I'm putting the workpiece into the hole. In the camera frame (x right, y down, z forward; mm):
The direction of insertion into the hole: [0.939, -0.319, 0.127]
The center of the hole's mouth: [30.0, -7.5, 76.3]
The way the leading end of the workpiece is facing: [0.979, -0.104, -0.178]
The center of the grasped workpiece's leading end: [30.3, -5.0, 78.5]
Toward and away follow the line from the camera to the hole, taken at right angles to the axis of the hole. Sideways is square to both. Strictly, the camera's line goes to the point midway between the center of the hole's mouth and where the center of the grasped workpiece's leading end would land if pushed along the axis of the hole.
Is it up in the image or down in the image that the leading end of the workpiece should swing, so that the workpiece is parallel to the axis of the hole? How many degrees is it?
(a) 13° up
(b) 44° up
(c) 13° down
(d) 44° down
a

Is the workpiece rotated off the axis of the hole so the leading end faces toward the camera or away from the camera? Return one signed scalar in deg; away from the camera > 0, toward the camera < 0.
-17

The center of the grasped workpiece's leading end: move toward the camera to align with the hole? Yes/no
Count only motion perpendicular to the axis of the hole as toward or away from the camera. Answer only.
yes

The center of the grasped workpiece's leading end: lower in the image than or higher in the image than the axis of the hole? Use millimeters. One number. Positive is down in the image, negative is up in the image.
2.3
